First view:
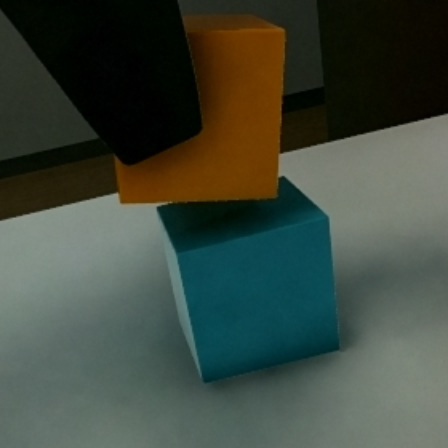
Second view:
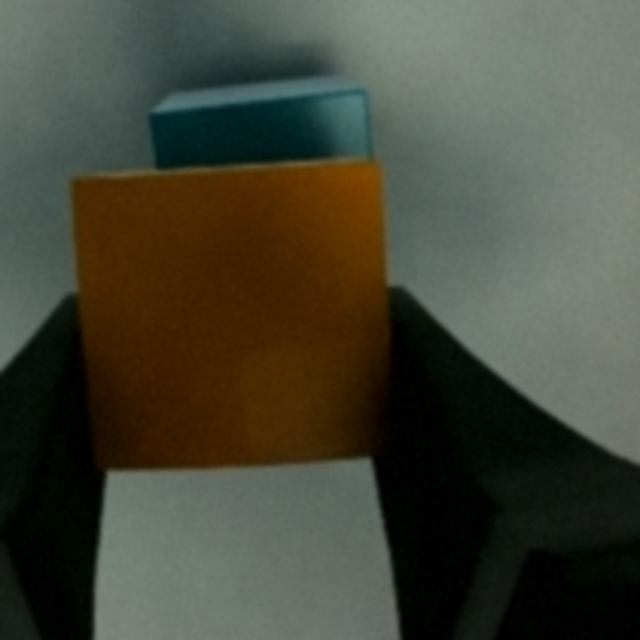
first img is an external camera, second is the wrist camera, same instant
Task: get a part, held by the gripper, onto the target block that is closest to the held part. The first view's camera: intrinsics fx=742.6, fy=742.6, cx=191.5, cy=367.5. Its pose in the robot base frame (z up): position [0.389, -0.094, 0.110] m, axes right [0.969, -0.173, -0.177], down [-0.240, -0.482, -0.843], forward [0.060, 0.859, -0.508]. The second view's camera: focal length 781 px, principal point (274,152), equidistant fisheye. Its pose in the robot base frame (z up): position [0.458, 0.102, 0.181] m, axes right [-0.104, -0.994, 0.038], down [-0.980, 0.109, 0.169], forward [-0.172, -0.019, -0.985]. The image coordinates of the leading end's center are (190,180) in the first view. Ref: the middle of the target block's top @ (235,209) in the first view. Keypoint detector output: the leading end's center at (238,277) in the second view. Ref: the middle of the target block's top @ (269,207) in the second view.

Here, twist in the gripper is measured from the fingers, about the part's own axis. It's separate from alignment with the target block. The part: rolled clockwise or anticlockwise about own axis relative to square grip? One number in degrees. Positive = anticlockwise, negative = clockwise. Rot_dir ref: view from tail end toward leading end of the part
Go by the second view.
+3

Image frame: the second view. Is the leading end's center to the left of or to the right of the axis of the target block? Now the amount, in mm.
left, 6.1 mm

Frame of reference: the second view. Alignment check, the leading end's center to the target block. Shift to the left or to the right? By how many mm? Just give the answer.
right, 6.1 mm

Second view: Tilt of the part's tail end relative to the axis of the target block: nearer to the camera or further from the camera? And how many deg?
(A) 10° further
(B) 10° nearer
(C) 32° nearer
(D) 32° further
B

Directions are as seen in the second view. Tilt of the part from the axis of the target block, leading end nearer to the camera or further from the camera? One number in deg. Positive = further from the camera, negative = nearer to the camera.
+10

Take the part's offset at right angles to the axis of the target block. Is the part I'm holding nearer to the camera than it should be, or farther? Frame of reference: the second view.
It's farther than it should be.

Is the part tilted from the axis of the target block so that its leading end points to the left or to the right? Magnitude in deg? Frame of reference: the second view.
0°
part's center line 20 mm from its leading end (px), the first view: (189,104)
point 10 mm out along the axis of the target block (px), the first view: (229,174)
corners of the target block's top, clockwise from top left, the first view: (153,205), (285,174), (330,215), (175,252)
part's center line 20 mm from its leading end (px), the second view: (236,297)
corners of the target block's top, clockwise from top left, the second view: (146,112), (368,87), (385,296), (176,319)
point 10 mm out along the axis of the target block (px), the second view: (271,221)
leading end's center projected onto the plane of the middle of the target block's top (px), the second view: (239,262)
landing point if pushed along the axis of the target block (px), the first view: (195,210)
